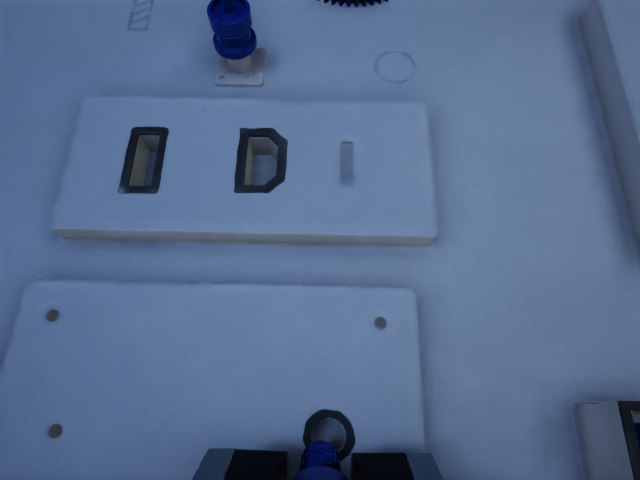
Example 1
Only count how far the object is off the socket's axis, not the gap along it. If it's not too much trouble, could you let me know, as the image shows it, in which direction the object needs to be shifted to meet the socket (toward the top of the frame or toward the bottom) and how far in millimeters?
Toward the top of the frame, 4.3 mm

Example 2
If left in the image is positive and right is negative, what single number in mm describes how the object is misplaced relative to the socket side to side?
+2.1 mm

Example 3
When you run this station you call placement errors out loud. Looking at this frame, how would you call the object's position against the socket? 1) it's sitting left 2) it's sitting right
1

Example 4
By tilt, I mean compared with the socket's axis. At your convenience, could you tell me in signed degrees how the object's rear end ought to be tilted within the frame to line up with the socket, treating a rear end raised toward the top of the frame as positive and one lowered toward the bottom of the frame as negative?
+16.8°
